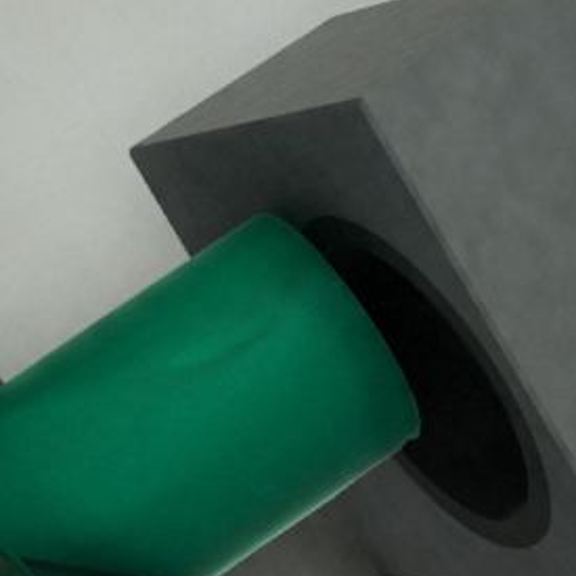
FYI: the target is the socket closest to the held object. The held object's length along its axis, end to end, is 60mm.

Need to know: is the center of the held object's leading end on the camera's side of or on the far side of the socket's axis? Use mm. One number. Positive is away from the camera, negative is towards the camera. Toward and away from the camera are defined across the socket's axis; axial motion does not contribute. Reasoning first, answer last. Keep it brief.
Leading end at [341, 324], socket at [420, 384]
Gap along the axis ≈ 2.3 mm
Pushed straight in, it lands at [357, 313]
Its miss has a component of 11.7 px away from the camera
Scale that way ≈ 3.09 px/mm
Offset = 11.7 / 3.09 = 3.8 mm
=> +3.8
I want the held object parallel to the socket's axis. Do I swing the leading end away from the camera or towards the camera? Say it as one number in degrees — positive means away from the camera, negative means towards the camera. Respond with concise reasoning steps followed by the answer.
If it were straight, the held object would be seen about 70° from end-on
It's seen about 78° from end-on
Its rear end leans 78 - 70 = 8° away from the camera, so its leading end points towards the camera
=> +8
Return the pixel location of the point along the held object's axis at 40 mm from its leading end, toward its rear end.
[46, 526]
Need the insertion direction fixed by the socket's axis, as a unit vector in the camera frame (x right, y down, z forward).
[0.79, -0.52, 0.32]
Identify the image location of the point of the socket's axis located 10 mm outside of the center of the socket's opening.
[350, 432]
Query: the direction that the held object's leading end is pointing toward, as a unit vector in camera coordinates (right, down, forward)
[0.81, -0.55, 0.19]
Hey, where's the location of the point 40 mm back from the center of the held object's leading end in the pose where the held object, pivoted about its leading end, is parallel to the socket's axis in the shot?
[53, 519]
